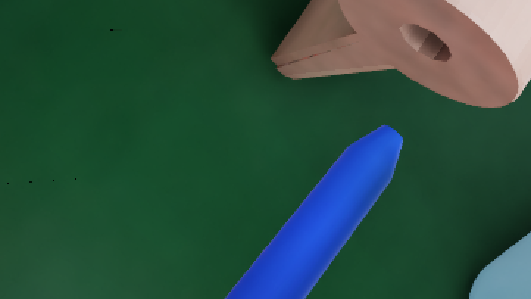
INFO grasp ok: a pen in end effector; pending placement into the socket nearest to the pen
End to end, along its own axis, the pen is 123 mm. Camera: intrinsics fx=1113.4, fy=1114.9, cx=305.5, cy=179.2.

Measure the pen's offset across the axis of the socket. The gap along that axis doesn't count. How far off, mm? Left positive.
-3 mm
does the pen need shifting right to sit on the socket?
no
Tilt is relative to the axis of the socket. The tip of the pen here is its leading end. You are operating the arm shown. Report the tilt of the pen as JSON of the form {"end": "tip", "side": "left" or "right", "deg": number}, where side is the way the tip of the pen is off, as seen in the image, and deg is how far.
{"end": "tip", "side": "right", "deg": 3.9}
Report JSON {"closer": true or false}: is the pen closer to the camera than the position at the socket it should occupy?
{"closer": true}
